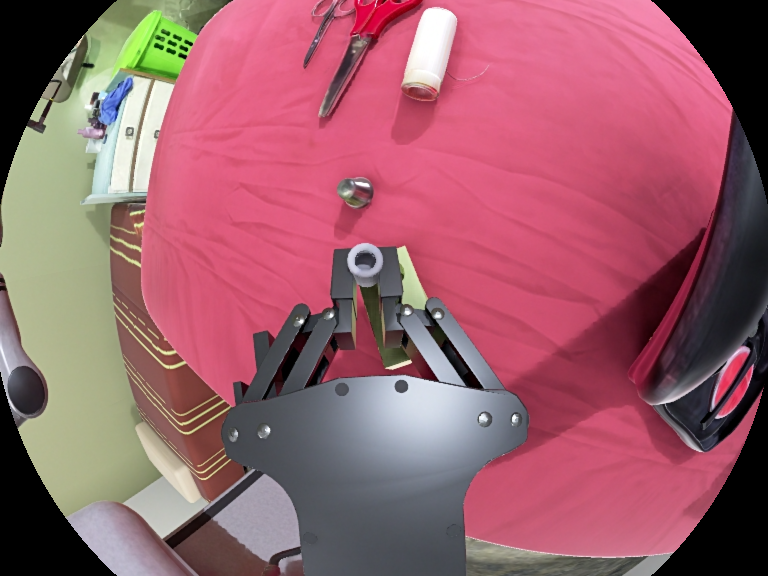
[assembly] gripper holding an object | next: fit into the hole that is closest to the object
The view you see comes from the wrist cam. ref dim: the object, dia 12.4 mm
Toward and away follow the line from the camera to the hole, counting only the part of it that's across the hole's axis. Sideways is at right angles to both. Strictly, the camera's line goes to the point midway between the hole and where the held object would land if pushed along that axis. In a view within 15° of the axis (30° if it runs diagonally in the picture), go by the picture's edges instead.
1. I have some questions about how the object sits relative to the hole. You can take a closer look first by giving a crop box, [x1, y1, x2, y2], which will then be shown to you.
[320, 210, 420, 310]
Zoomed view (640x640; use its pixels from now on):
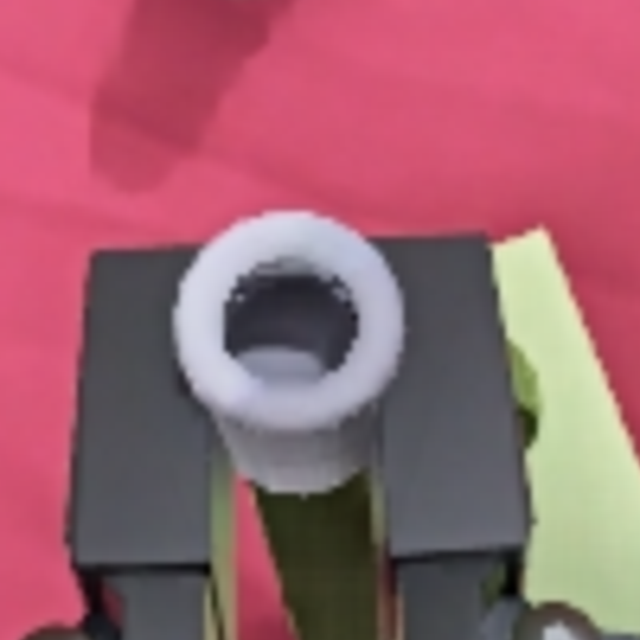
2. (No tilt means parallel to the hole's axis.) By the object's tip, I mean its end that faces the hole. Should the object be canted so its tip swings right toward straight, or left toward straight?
Right
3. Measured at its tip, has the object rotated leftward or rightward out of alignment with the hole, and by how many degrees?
Leftward, 6°
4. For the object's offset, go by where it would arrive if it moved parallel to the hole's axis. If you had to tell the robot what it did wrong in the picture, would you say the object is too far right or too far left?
I'd say it's too far left.
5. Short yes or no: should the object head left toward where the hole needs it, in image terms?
No
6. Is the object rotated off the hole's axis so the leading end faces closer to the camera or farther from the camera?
farther
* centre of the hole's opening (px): [445, 407]
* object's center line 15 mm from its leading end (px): [292, 357]
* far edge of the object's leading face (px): [260, 322]
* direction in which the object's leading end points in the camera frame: [-0.04, 0.13, 0.99]
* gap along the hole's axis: 4.8 mm
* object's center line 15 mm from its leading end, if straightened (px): [242, 312]
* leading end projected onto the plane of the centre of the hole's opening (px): [313, 429]
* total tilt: 16°
